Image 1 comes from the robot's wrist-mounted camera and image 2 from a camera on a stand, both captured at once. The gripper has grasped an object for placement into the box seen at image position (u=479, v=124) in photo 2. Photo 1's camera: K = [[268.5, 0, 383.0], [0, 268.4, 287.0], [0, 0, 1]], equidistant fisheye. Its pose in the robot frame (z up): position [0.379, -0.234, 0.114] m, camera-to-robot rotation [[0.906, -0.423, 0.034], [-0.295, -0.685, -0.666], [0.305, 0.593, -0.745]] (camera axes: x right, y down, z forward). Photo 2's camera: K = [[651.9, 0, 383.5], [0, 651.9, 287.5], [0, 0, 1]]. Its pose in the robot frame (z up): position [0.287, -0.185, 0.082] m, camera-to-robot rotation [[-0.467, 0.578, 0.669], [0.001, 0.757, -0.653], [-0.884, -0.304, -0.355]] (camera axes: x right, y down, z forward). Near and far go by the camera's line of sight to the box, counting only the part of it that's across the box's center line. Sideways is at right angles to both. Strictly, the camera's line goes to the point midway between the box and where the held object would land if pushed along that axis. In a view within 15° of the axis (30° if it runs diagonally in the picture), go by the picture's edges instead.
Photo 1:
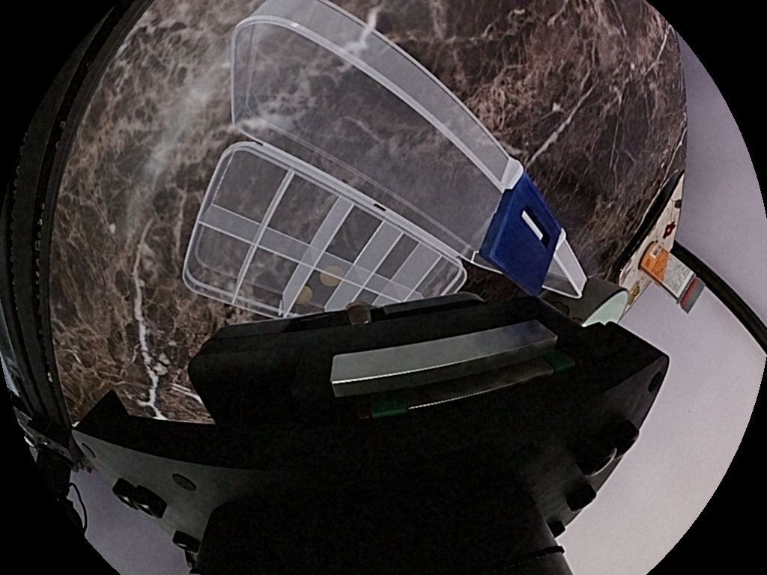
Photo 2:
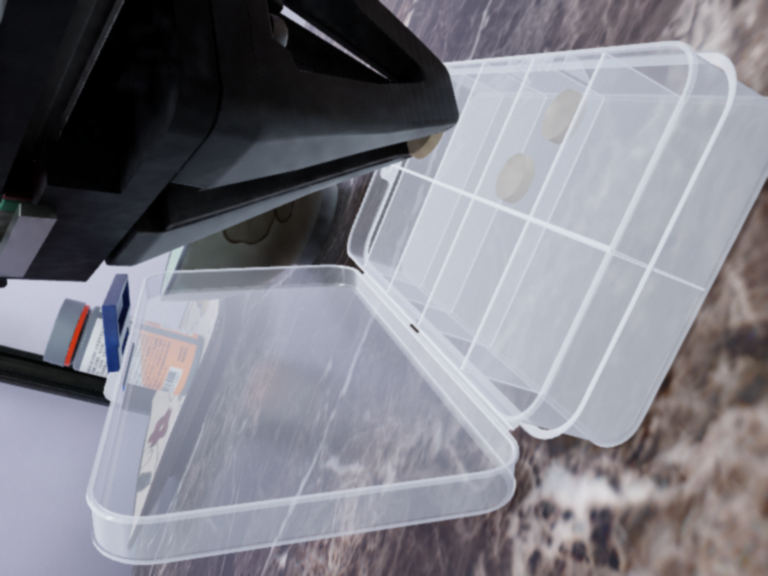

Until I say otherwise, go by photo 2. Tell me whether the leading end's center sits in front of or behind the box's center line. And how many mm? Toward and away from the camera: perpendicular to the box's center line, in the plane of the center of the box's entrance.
Behind, 14.0 mm
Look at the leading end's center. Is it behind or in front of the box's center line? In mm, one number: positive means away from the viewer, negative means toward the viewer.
14.0
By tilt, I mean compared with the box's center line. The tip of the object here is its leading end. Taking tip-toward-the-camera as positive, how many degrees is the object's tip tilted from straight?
-7 degrees
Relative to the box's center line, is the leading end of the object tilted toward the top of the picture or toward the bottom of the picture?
Down
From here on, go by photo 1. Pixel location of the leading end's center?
[357, 308]
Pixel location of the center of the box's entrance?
[322, 304]
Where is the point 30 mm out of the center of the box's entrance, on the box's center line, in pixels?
[333, 355]
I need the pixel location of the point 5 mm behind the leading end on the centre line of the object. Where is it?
[358, 315]
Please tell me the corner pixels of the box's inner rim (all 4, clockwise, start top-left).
[313, 269], [361, 287], [329, 332], [284, 319]
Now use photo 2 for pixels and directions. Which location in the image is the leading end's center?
[433, 140]
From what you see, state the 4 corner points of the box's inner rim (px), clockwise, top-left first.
[484, 62], [532, 58], [473, 194], [434, 179]
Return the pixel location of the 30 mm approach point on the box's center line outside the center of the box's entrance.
[361, 69]
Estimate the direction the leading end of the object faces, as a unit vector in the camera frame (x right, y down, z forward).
[0.79, 0.37, 0.49]
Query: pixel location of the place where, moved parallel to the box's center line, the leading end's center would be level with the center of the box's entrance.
[445, 145]
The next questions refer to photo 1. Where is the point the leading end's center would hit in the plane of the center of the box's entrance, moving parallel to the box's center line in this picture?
[355, 303]
